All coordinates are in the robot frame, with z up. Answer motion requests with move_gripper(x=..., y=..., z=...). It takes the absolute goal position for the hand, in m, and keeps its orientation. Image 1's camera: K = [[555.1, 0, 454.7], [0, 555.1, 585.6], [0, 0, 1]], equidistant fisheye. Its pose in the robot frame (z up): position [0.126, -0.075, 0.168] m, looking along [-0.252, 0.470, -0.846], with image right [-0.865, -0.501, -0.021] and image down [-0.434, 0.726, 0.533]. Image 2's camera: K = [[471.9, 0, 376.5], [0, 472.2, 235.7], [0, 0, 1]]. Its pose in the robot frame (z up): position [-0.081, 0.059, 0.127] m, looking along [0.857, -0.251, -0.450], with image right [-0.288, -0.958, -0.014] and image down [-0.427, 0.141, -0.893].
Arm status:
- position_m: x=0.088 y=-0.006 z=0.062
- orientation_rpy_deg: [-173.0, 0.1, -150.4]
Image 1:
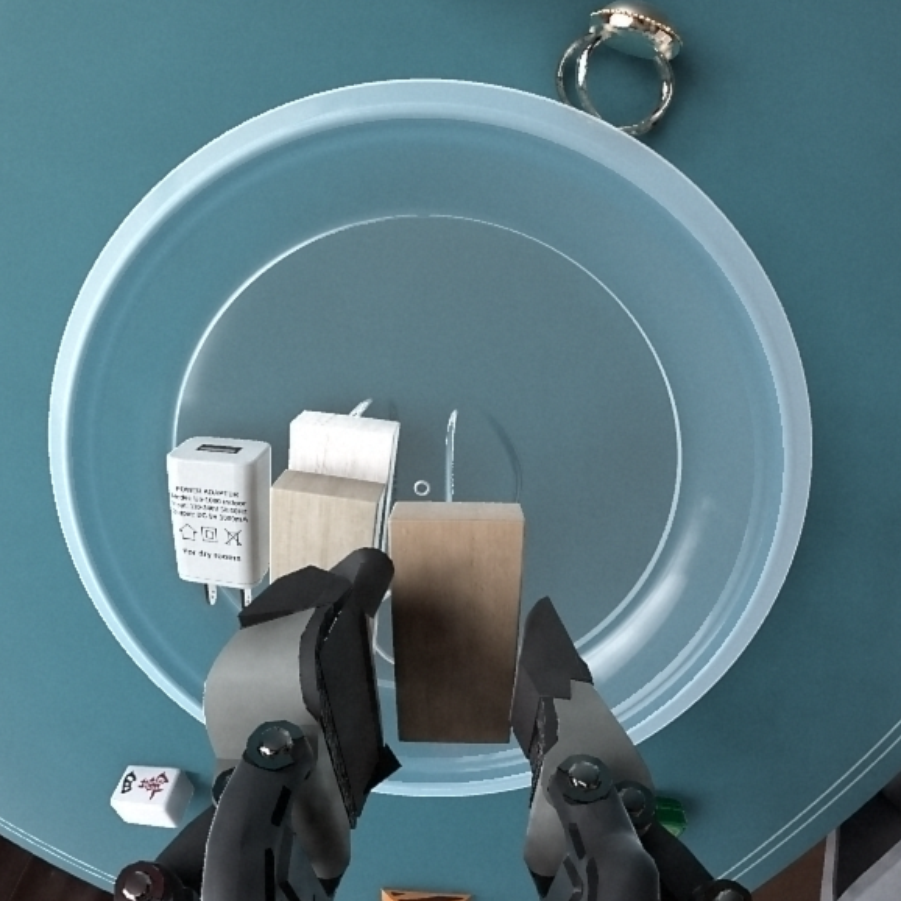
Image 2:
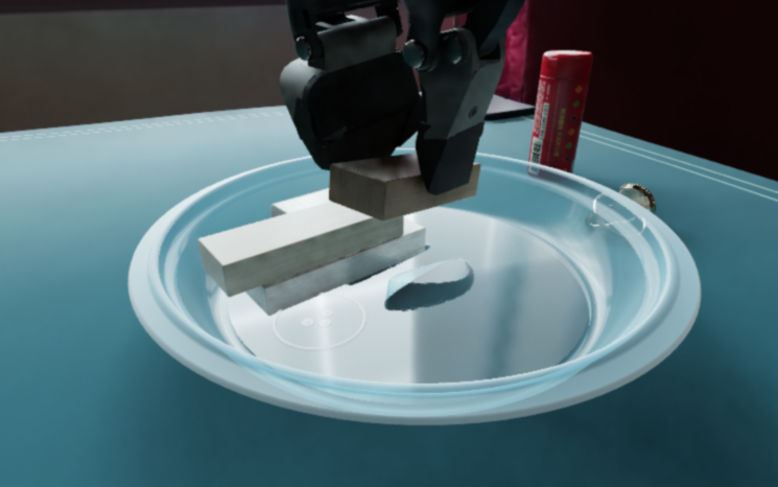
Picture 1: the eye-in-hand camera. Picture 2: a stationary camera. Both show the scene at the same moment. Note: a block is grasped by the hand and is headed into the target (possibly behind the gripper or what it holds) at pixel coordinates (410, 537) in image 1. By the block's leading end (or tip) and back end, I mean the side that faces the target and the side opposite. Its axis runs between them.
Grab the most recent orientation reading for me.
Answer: [-173.0, 0.1, -150.4]
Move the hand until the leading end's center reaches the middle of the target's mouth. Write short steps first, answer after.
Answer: Now at x=0.088 y=-0.006 z=0.062
Move by x=0.018 y=-0.006 z=-0.016
x: 0.088 + 0.018 = 0.106
y: -0.006 - 0.006 = -0.012
z: 0.062 - 0.016 = 0.046
Answer: move_gripper(x=0.106, y=-0.012, z=0.046)
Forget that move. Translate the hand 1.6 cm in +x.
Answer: move_gripper(x=0.104, y=-0.006, z=0.062)
